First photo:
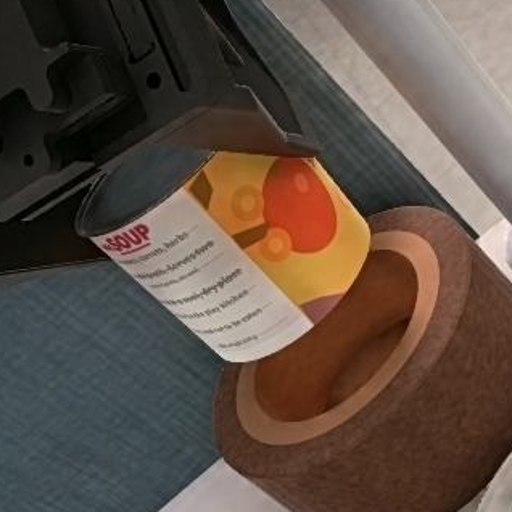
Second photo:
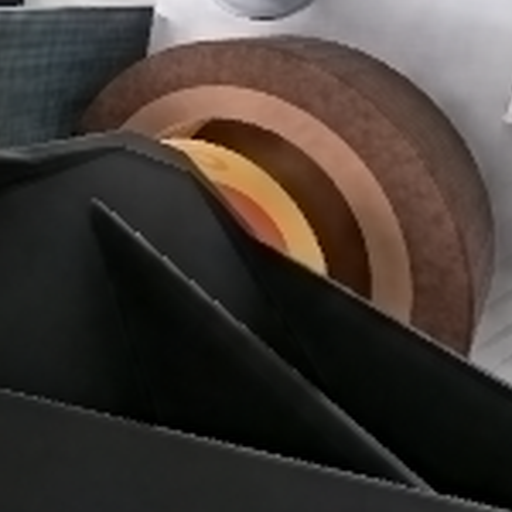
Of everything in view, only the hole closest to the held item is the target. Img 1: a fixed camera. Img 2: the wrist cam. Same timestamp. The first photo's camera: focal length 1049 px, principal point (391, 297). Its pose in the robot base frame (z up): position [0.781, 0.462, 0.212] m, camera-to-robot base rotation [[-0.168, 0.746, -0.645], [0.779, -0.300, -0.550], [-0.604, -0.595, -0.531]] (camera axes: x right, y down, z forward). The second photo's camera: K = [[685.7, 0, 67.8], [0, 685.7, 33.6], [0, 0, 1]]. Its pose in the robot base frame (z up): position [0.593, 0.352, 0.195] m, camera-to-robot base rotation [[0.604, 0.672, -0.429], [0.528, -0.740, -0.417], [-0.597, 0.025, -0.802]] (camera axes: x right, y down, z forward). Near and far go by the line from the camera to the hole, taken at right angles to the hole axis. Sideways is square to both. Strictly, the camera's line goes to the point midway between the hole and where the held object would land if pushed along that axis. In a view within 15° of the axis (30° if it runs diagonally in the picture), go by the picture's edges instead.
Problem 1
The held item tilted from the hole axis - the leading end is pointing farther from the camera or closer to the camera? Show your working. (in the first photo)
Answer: If it were straight, the held item would be seen about 62° from end-on
It's seen about 64° from end-on
Its back end leans 64 - 62 = 2° farther from the camera, so its leading end points closer to the camera
Answer: Closer
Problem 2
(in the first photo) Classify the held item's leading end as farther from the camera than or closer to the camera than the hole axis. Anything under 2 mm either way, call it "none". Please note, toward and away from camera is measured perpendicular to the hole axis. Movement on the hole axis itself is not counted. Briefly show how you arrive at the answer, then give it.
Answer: The first photo: leading end at (290, 285), hole at (333, 332)
The second photo: leading end at (189, 280), hole at (225, 255)
Let g be the gap along the axis, d the offset away from the first photo's camera, and s the offset downward in the first photo
s ≈ -1.8 mm
In the first photo it looks 18.9 mm out along the axis: 0.86 g + 0.52 d = 18.9
In the second photo it looks 0.2 mm across the axis (down is positive): -0.61 d + 0.79 s = 0.2
Solving: g = 23.6 mm, d = -2.7 mm
Answer: Closer
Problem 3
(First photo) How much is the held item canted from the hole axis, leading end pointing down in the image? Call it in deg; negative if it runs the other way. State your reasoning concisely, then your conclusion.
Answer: Leading end at (290, 285)
50 mm back along its center line: (177, 164)
If it were straight, that would be at (169, 174)
The difference has a component of 12.1 px up in the image
At about 3.67 px/mm, that's 12.1 / 3.67 = 3.3 mm
Its back end leans asin(3.3 / 50) = 4° that way, so its leading end points down in the image
Answer: 4
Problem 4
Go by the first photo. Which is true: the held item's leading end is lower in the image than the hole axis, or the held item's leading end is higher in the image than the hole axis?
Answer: Higher
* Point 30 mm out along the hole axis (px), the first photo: (268, 273)
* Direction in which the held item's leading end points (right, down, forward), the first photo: [0.57, 0.65, 0.50]
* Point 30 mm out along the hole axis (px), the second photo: (164, 296)
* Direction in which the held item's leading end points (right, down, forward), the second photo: [0.62, 0.04, 0.78]
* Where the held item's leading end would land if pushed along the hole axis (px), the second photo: (235, 249)
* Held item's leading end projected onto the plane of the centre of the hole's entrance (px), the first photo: (340, 331)
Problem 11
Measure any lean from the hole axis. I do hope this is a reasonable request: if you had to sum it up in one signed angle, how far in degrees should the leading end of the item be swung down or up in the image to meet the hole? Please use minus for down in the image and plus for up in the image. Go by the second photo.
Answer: +4°
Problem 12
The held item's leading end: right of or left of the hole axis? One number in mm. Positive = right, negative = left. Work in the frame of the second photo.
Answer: 2.5
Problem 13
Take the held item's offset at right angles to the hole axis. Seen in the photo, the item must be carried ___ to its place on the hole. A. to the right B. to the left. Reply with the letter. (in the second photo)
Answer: B
